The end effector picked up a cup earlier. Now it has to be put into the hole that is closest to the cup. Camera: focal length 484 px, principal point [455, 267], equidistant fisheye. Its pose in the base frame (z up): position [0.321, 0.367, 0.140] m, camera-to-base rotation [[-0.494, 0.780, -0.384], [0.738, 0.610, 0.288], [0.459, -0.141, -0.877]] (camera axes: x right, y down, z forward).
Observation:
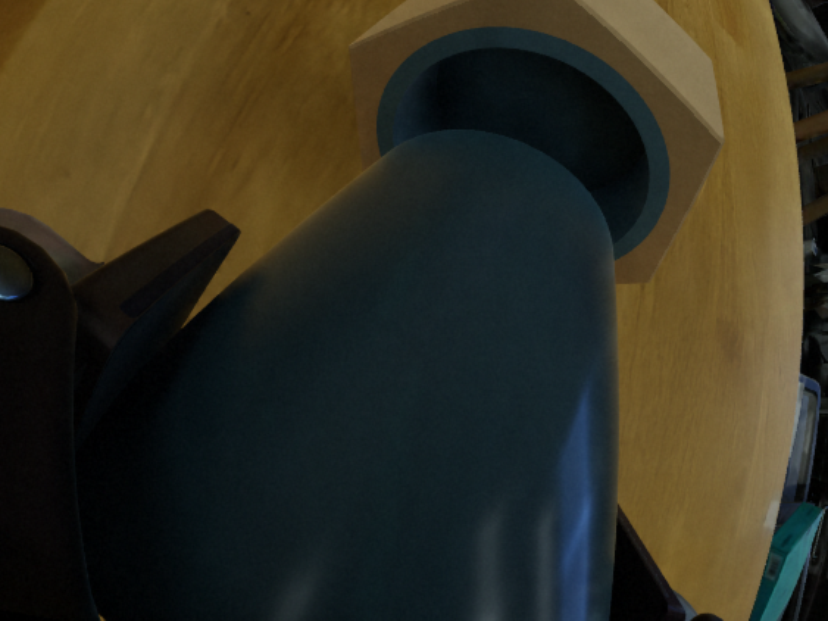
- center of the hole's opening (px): [514, 171]
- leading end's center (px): [483, 242]
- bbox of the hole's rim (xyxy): [392, 47, 649, 262]
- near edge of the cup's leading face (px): [528, 140]
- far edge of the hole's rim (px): [480, 247]
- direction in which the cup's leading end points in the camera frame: [0.33, -0.67, 0.66]
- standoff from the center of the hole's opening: 23.2 mm
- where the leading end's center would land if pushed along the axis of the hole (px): [512, 175]
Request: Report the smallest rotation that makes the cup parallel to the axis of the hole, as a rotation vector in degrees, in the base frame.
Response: [-1, 5, 3]
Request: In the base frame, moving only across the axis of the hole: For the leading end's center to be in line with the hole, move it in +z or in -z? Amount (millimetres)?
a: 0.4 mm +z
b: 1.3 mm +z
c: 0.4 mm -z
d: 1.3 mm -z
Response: b
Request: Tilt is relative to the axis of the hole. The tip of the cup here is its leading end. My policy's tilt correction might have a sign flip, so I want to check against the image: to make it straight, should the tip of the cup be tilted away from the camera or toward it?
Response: The tip should be tilted toward the camera.
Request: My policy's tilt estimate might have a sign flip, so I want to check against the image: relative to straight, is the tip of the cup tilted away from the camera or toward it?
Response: The tip is tilted away from the camera.
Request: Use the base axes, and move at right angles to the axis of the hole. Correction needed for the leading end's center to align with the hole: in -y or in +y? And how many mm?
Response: -y, 0.6 mm
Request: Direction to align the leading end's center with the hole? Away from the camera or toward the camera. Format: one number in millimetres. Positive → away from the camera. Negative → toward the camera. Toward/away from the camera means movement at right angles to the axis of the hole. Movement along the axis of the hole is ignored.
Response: -1.4
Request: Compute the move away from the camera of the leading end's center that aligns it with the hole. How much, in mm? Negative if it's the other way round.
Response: -1.4
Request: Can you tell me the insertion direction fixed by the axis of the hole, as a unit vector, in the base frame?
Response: [-0.97, -0.03, -0.25]
